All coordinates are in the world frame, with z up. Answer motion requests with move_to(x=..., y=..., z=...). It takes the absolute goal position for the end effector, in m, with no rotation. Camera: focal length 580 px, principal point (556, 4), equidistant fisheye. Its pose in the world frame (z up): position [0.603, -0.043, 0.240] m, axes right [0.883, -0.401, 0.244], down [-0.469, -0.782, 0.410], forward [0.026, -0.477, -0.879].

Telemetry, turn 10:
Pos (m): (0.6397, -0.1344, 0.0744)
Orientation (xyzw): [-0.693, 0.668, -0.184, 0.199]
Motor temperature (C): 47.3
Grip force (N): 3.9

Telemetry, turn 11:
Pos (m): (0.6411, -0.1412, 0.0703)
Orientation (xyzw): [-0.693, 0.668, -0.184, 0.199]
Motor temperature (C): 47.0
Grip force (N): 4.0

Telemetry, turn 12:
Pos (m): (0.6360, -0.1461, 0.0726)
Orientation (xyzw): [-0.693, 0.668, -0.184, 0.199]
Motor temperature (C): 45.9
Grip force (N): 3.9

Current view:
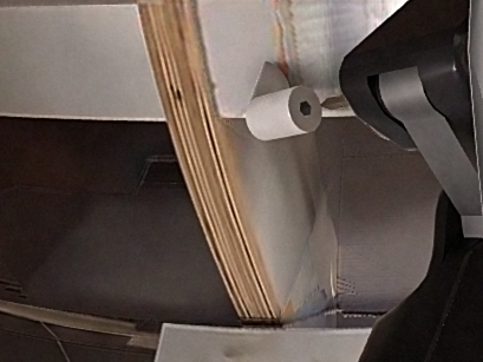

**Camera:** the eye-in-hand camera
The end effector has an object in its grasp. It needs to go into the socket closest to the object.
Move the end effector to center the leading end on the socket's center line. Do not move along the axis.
move_to(x=0.6333, y=-0.1414, z=0.0786)
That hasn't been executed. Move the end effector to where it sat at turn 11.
move_to(x=0.6411, y=-0.1412, z=0.0703)
